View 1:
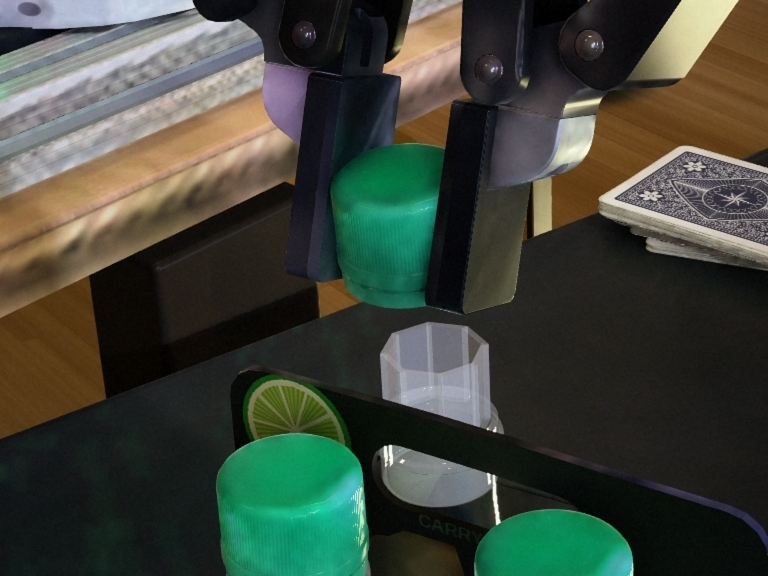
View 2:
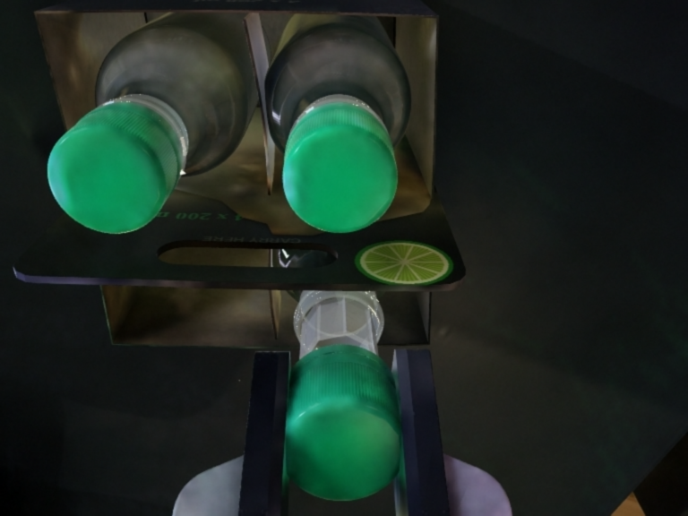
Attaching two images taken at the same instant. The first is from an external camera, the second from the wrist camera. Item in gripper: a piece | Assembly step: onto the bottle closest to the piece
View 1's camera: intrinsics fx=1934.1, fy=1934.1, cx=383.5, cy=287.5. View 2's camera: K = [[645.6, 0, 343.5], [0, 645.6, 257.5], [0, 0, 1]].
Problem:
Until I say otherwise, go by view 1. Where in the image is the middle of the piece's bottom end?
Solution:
x=410, y=271
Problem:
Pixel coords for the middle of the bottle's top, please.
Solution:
x=434, y=349
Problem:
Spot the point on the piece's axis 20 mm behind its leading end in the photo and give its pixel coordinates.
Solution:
x=400, y=177
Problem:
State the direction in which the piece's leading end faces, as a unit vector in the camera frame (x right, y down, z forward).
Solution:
[0.10, 0.84, 0.53]
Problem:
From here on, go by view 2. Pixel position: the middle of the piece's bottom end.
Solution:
x=340, y=392
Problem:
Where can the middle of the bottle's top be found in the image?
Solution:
x=339, y=363
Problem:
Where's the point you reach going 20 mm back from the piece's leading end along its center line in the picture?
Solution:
x=343, y=451
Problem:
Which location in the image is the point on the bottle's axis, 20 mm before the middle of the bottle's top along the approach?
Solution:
x=340, y=416
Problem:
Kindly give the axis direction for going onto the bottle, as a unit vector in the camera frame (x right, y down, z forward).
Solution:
[-0.02, -0.46, 0.89]
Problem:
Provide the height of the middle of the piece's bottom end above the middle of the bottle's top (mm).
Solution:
21 mm
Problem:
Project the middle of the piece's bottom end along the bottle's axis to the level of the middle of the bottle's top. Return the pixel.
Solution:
x=338, y=339
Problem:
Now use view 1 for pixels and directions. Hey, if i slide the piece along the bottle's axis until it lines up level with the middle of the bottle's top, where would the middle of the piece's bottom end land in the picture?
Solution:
x=415, y=367
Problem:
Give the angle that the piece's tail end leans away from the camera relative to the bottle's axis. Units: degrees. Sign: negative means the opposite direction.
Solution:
-3
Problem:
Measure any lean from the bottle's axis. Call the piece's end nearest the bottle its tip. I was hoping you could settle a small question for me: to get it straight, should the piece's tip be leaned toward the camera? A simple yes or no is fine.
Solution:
Yes
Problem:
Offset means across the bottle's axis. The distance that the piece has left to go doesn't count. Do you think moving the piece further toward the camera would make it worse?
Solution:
Yes
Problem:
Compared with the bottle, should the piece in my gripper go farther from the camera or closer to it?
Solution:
It should go farther from the camera.
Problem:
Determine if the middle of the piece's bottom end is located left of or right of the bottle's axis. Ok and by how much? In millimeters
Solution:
left, 4 mm
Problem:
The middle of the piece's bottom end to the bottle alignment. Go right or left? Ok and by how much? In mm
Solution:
right, 4 mm
